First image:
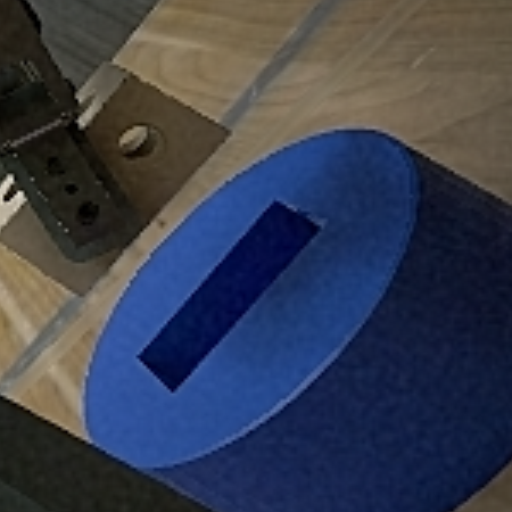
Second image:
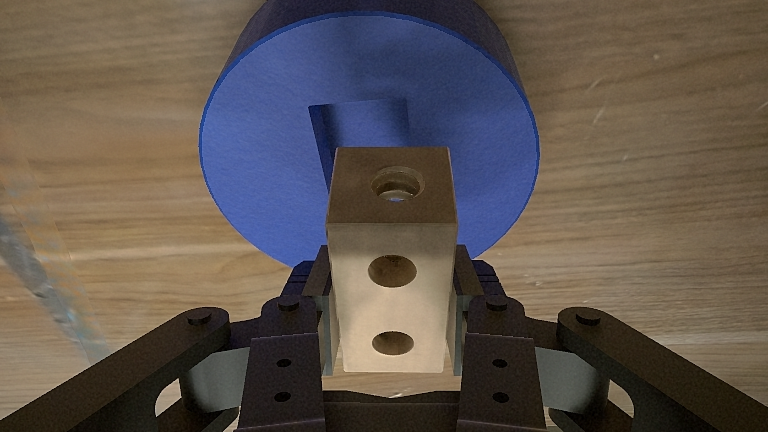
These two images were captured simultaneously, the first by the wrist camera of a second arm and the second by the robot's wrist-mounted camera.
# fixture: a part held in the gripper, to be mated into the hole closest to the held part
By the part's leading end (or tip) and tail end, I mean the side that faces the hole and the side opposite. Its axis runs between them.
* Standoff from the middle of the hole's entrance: 37.0 mm
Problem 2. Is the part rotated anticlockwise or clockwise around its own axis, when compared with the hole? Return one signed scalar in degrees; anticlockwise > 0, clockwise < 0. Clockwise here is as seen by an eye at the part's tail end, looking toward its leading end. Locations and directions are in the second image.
-5.2
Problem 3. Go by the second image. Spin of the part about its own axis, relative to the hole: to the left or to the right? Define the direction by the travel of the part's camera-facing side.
Right
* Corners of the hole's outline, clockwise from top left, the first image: [274, 199], [328, 220], [173, 393], [136, 357]
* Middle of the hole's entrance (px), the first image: [225, 294]
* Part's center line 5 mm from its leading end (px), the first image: [125, 195]
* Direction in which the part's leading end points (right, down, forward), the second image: [0.02, -0.68, 0.74]
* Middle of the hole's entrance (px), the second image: [369, 178]
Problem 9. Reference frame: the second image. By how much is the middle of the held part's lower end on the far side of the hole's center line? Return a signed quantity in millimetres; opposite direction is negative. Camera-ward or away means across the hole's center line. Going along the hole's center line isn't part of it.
-10.4
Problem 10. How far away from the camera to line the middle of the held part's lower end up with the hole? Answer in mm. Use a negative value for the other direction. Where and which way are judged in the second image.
10.4
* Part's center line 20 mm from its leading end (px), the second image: [392, 280]
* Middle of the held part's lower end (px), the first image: [141, 205]
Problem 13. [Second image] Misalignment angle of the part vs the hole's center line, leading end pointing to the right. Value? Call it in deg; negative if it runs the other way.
0.0
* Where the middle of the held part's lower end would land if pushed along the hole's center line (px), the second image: [393, 155]
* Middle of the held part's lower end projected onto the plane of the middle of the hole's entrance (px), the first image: [261, 278]
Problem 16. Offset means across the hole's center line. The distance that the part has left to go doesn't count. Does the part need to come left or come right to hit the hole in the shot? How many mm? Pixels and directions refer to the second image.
Left, 8.5 mm
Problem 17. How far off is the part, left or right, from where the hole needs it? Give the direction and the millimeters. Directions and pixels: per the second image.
8.5 mm right
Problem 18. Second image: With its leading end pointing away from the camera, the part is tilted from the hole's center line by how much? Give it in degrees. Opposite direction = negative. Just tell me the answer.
0.1
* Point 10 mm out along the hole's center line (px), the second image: [368, 196]
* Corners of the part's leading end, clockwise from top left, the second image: [336, 145], [449, 145], [437, 293], [350, 293]
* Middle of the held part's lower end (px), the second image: [393, 229]
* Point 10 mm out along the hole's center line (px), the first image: [193, 274]
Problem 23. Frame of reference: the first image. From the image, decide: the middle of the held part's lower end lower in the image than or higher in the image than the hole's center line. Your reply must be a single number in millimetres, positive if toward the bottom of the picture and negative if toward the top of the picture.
-9.1
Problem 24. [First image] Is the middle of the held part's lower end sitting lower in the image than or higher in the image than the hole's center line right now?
Higher
